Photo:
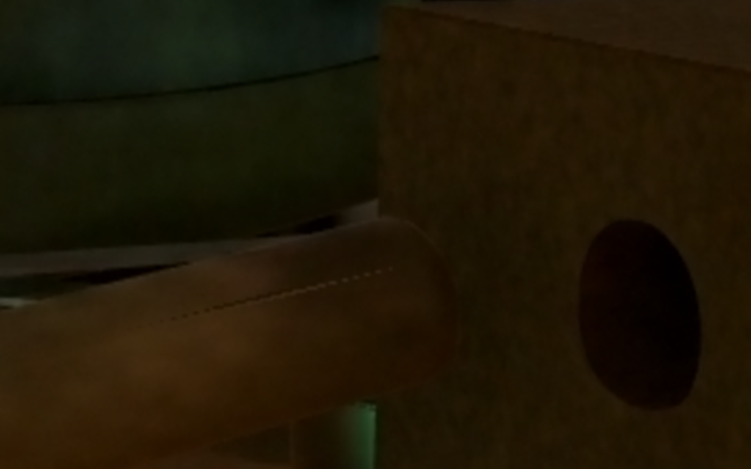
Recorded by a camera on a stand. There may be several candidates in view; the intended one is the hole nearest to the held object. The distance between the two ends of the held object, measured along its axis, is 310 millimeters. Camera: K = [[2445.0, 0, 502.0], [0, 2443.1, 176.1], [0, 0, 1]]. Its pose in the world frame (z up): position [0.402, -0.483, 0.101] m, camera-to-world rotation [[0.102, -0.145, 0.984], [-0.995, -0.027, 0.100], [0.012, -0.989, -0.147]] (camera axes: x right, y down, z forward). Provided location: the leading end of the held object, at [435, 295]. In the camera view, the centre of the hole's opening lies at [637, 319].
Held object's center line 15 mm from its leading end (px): [214, 352]
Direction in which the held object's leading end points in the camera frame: [0.84, -0.20, 0.50]
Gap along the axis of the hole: 15 mm
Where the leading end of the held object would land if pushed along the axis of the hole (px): [634, 273]

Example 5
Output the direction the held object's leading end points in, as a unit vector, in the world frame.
[0.61, -0.78, 0.13]

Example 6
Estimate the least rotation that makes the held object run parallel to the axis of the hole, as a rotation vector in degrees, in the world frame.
[6, 5, 0]

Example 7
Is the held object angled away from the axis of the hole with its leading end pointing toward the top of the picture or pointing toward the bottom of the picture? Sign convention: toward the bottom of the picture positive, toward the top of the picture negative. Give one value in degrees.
-7

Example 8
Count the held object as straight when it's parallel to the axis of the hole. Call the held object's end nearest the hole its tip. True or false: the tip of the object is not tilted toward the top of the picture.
False

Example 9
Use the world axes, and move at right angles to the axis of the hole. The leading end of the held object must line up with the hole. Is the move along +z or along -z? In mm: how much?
3 mm -z
